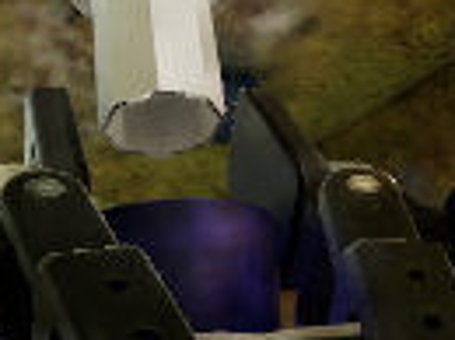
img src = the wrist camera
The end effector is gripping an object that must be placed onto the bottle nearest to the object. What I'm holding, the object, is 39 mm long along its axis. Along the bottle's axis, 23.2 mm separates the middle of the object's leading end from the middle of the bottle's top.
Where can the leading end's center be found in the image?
(170, 229)

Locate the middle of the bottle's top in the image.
(163, 125)

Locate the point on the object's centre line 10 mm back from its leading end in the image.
(172, 287)

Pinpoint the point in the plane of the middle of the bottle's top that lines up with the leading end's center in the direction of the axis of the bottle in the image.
(160, 115)

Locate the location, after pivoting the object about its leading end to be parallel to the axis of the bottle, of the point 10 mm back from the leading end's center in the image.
(174, 284)

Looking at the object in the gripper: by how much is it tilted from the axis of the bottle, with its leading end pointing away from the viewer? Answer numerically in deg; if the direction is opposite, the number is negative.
-10

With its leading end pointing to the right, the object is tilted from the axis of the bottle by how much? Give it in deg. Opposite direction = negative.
1
